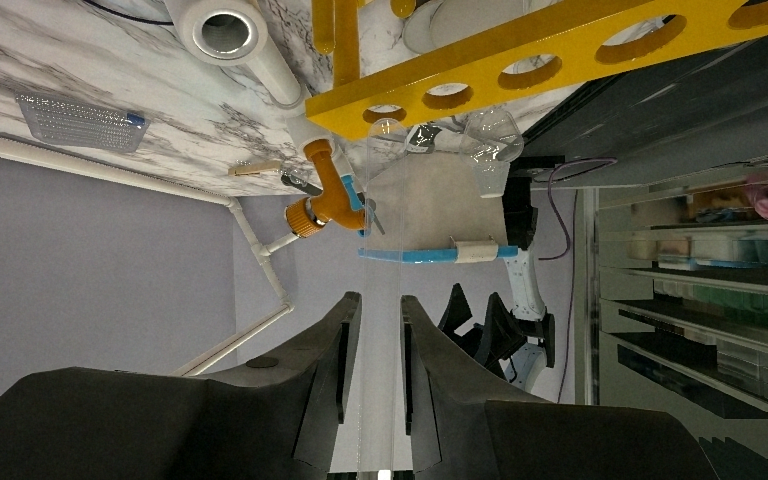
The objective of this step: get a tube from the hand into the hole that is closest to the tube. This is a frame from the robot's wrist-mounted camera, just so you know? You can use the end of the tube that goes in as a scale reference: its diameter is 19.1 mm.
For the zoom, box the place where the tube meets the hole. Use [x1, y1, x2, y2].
[310, 70, 490, 250]
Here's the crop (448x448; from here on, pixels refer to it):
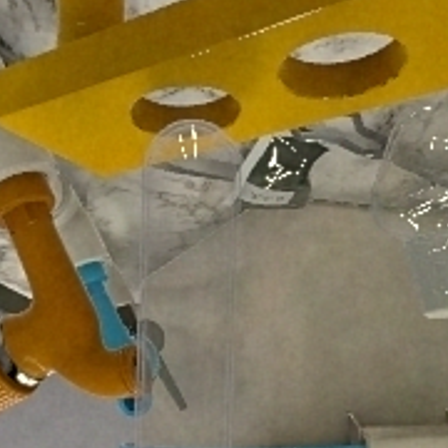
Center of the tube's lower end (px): (193, 122)
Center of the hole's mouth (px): (185, 114)
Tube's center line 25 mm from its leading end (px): (189, 250)
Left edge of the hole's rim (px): (130, 116)
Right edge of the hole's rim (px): (241, 111)
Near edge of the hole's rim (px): (184, 86)
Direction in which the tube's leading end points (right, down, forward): [0.04, -1.00, -0.07]
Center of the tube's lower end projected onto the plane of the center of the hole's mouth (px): (193, 108)
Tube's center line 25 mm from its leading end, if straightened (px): (197, 248)
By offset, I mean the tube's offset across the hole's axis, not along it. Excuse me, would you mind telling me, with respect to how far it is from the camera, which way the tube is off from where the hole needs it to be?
Too near the camera
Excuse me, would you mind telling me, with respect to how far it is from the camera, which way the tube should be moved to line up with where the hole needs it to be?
Farther from the camera
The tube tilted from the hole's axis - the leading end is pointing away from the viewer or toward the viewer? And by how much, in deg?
5 deg toward
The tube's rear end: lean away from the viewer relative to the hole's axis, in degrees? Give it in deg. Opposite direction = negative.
5
